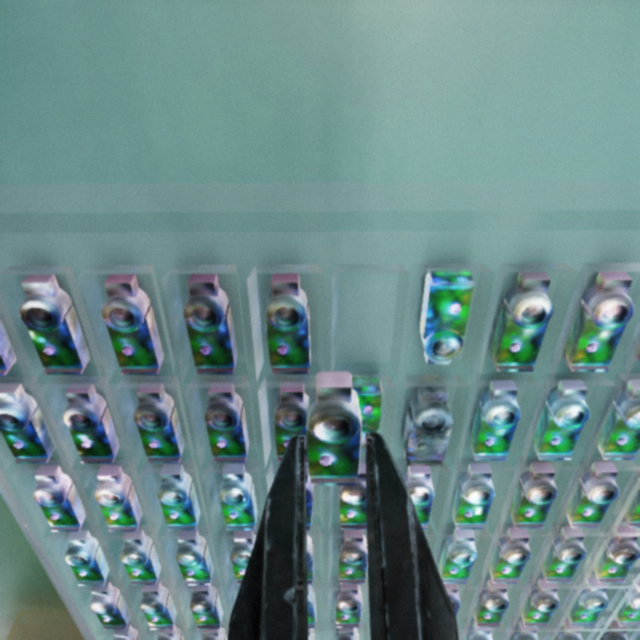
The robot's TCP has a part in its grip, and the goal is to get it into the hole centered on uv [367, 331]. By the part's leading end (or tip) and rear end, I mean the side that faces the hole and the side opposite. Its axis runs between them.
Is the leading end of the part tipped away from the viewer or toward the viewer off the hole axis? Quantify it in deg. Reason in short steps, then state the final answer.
Leading end at (333, 418)
10 mm back along its center line: (334, 451)
If it were straight, that would be at (334, 450)
The difference has a component of 1.1 px away from the viewer
At about 2.87 px/mm, that's 1.1 / 2.87 = 0.4 mm
Its rear end leans asin(0.4 / 10) = 2° that way, so its leading end points toward the viewer
Final answer: toward, 2 degrees
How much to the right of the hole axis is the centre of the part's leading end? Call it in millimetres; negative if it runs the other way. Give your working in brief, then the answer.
Leading end at (333, 418), hole at (367, 331)
Gap along the axis ≈ 35.2 mm
Pushed straight in, it lands at (330, 331)
Its miss has a component of 37.0 px to the left
Scale that way ≈ 3.33 px/mm
Offset = 37.0 / 3.33 = 11.1 mm
Final answer: -11.1
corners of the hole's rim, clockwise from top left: (332, 273), (410, 272), (397, 381), (330, 382)
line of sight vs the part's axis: 49 degrees
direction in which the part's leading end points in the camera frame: [-0.01, -0.62, 0.79]
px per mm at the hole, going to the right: 3.3
